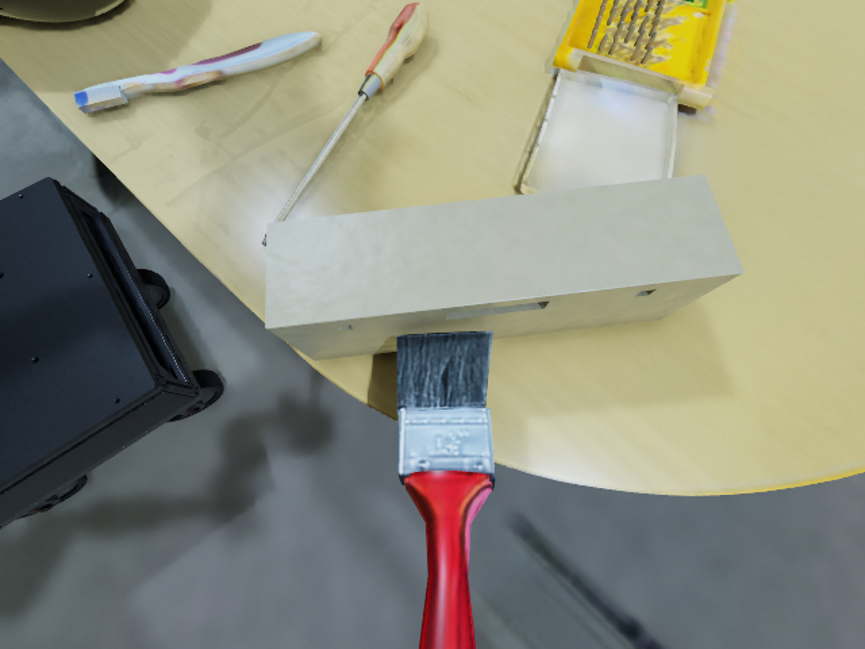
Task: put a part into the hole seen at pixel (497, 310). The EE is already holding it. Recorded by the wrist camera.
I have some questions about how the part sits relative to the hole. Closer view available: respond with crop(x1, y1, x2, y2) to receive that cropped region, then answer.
crop(150, 199, 600, 649)
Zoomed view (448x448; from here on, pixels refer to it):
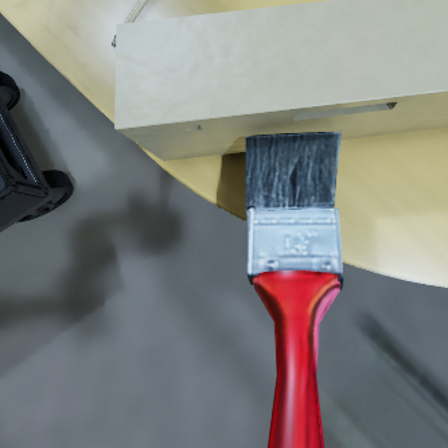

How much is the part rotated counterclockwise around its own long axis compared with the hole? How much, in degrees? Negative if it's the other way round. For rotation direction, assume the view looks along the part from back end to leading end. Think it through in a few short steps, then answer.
Across its leading end, its midline runs from (246, 140) to (341, 136)
Matched to the hole, that would run from (246, 139) to (341, 137)
So it's rolled about 2° counterclockwise
So: 2

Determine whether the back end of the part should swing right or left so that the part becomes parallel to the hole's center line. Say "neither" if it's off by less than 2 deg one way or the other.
Right

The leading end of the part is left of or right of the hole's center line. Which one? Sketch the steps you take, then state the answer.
Leading end at (293, 138), hole at (345, 111)
Gap along the axis ≈ 7.6 mm
Pushed straight in, it lands at (291, 124)
Its miss has a component of 55.0 px left
Scale that way ≈ 2.0 px/mm
Offset = 55.0 / 2.0 = 27.5 mm
So: Left

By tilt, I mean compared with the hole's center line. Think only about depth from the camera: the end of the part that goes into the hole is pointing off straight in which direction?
Away from the camera

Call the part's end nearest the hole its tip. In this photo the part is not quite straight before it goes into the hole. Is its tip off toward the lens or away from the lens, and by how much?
Away from the lens, 23°

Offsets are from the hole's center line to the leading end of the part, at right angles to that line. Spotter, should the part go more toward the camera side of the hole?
Yes

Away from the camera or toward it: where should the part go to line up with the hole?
Toward it

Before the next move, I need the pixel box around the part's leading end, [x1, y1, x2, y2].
[245, 130, 341, 145]

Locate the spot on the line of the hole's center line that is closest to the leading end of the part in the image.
(348, 126)

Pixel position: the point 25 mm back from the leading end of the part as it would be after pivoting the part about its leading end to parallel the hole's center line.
(300, 187)

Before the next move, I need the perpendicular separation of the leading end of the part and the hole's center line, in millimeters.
28.4 mm

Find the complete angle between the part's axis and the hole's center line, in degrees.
23 deg
